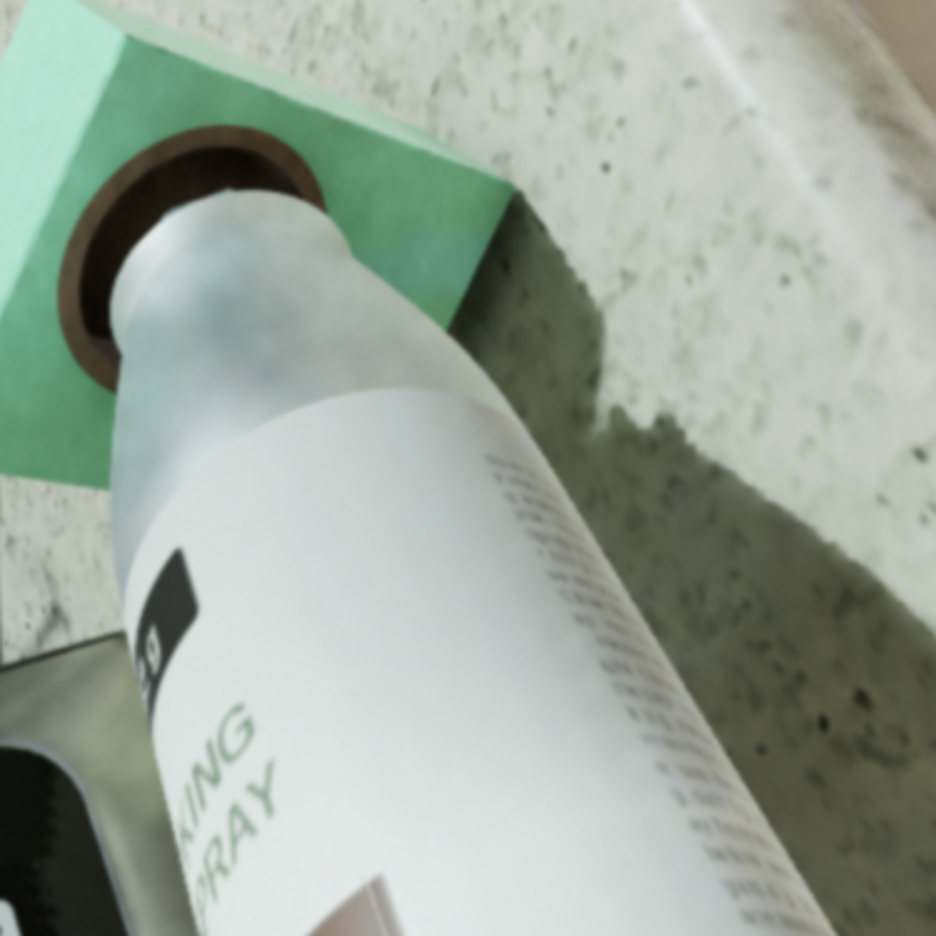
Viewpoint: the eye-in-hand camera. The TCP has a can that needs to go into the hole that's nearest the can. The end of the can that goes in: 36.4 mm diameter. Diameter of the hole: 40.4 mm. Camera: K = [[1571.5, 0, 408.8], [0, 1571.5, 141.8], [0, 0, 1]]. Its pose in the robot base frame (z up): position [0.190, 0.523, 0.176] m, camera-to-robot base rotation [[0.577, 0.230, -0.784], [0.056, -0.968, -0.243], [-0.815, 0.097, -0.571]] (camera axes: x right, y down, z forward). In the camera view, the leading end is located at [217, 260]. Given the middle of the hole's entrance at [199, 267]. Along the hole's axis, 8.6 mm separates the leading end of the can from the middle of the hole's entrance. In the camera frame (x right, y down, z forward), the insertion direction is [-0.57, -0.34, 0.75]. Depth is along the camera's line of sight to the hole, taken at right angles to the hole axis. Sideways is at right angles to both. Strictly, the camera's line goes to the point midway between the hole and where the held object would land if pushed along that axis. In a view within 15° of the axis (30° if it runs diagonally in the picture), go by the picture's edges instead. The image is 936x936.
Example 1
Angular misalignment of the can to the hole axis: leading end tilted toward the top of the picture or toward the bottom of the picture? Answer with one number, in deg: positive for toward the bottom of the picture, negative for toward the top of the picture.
-16
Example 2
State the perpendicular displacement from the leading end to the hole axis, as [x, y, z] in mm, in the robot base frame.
[-0.6, -5.2, -1.9]
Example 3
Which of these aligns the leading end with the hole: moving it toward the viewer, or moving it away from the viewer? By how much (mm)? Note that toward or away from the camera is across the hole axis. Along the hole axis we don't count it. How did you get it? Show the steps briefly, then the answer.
Leading end at [217, 260], hole at [199, 267]
Gap along the axis ≈ 8.6 mm
Pushed straight in, it lands at [191, 238]
Its miss has a component of 25.0 px toward the viewer
Scale that way ≈ 5.1 px/mm
Offset = 25.0 / 5.1 = 4.9 mm
Answer: Away, 4.9 mm
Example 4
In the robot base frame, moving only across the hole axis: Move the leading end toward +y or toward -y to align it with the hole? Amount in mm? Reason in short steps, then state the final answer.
Move toward the bottom of the picture ≈ 2.6 mm, along [-0.09, -0.73, 0.68]
Move away from the viewer ≈ 4.9 mm, along [-0.08, -0.67, -0.74]
y: 2.6 × -0.73 + 4.9 × -0.67 = -5.2 mm
Answer: -y, 5.2 mm
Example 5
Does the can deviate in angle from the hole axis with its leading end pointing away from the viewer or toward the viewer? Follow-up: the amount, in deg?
Away, 5°
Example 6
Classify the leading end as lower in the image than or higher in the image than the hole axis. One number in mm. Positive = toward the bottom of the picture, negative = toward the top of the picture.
-2.6
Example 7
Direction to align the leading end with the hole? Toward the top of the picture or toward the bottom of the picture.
Down
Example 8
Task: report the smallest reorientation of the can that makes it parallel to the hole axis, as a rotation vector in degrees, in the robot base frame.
[2, 14, 8]
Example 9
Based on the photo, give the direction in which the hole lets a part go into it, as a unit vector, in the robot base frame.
[-0.99, 0.12, 0.00]
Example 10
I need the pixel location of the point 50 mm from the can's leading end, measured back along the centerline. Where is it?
[307, 476]
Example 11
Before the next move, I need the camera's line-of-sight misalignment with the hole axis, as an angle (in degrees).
38°
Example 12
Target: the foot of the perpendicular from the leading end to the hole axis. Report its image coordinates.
[225, 289]
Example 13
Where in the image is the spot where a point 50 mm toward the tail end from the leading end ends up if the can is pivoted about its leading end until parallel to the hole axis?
[404, 417]
